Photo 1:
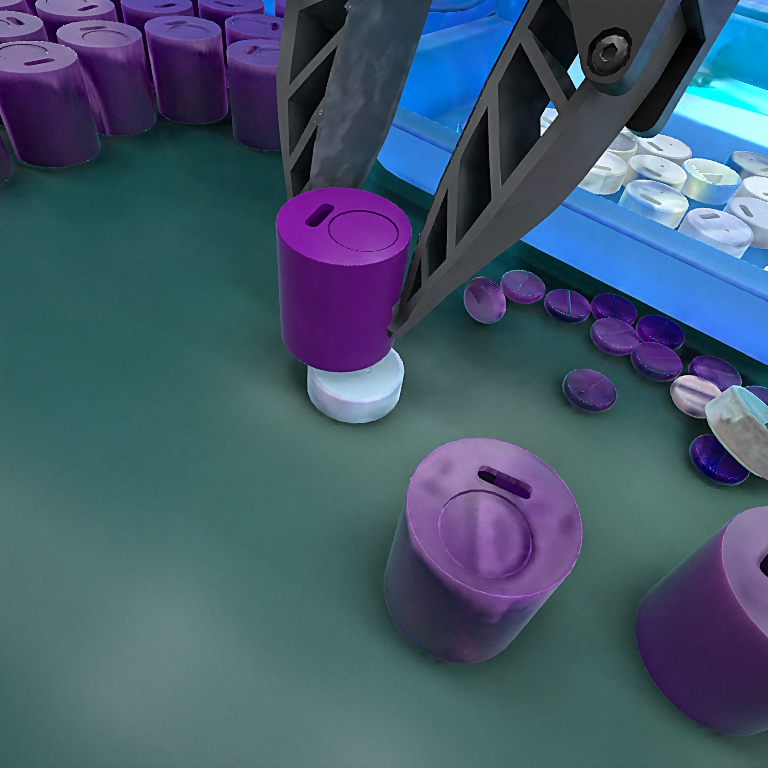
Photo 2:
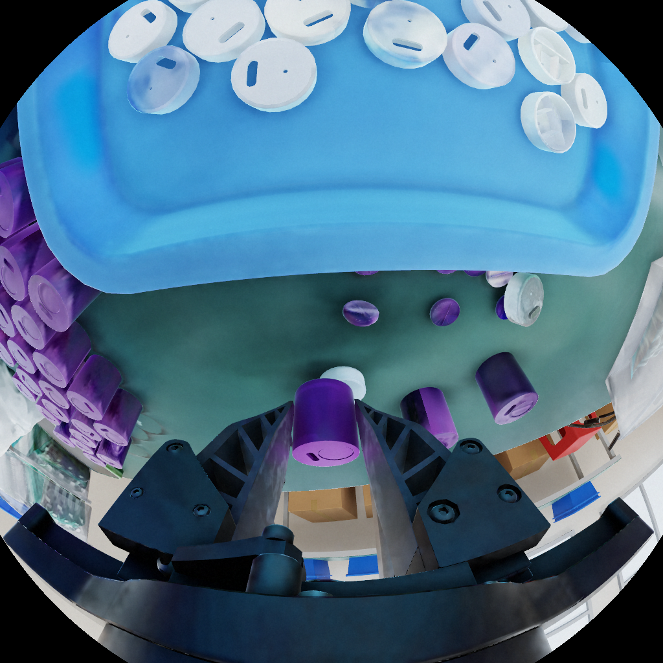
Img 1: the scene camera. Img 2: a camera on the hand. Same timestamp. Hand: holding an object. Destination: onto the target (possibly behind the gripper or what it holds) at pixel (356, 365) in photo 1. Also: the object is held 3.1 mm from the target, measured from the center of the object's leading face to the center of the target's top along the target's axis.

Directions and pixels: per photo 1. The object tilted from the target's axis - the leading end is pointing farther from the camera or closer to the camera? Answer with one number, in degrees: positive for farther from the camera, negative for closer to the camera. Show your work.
Leading end at (338, 331)
30 mm back along its center line: (344, 223)
If it were straight, that would be at (346, 221)
The difference has a component of 2.0 px closer to the camera
At about 2.71 px/mm, that's 2.0 / 2.71 = 0.7 mm
Its tail end leans asin(0.7 / 30) = 1° that way, so its leading end points farther from the camera
So: +1

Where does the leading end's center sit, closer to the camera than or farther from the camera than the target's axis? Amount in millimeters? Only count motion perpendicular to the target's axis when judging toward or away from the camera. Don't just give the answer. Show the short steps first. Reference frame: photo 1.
Photo 1: leading end at (338, 331), target at (356, 365)
Photo 2: leading end at (324, 396), target at (342, 394)
Let g be the gap along the axis, d the offset away from photo 1's camera, and s the offset to the right in photo 1
s ≈ -5.0 mm
In photo 1 it looks 7.7 mm out along the axis: 0.7 g + 0.72 d + 0.02 s = 7.7
In photo 2 it looks 0.4 mm out along the axis: 0.79 g - 0.49 d - 0.36 s = 0.4
Solving: g = 3.1 mm, d = 7.8 mm
So: 7.8 mm farther

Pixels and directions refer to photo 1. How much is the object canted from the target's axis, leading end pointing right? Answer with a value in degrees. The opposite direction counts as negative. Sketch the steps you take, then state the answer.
Leading end at (338, 331)
30 mm back along its center line: (344, 223)
If it were straight, that would be at (346, 221)
The difference has a component of 2.0 px left
At about 4.97 px/mm, that's 2.0 / 4.97 = 0.4 mm
Its tail end leans asin(0.4 / 30) = 1° that way, so its leading end points right
So: +1

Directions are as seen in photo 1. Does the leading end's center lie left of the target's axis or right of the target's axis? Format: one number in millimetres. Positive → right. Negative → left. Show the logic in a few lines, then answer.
Leading end at (338, 331), target at (356, 365)
Gap along the axis ≈ 3.1 mm
Pushed straight on, it lands at (337, 340)
Its miss has a component of 21.0 px left
Scale that way ≈ 4.16 px/mm
Offset = 21.0 / 4.16 = 5.0 mm
So: -5.0
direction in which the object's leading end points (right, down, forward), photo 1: [-0.10, 0.65, 0.75]
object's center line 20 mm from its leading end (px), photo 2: (325, 433)
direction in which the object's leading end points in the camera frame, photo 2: [-0.04, -0.65, 0.76]
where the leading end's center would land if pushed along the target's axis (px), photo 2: (324, 391)

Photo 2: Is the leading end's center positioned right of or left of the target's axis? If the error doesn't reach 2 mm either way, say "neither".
left
